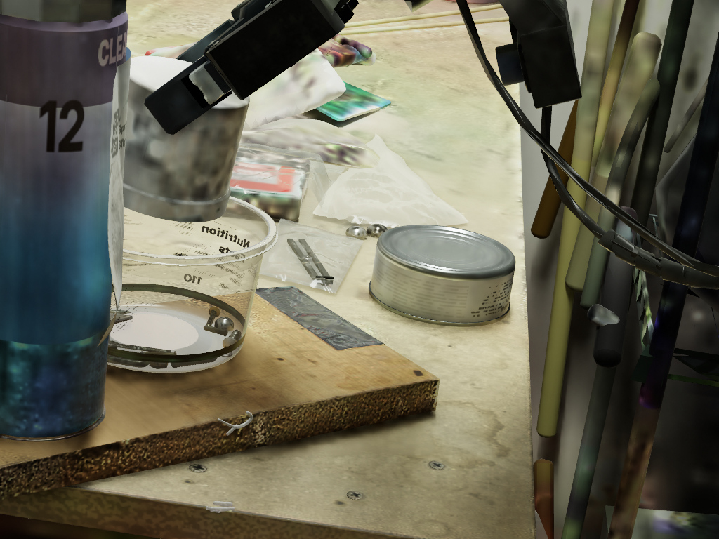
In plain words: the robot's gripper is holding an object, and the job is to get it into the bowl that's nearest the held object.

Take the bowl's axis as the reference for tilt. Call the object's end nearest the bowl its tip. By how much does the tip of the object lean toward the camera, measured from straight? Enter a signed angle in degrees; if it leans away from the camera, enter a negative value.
-3°
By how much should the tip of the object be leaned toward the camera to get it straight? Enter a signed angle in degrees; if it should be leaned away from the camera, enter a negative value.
3°
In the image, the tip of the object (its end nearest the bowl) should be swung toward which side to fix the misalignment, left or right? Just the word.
right
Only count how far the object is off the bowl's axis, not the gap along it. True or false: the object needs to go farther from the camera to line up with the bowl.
True
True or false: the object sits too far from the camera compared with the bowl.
False
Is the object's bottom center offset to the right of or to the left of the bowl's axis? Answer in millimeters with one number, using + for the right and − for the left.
-4.1
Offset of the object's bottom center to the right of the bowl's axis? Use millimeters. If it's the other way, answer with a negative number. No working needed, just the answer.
-4.1
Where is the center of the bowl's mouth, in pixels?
(162, 218)
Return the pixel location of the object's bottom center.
(157, 190)
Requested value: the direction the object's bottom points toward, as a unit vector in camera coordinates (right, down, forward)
[-0.29, 0.88, 0.37]
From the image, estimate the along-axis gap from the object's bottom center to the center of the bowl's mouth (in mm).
17.5 mm
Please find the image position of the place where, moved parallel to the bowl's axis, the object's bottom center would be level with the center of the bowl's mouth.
(153, 223)
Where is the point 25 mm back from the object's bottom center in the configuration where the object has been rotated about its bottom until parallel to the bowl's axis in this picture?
(161, 142)
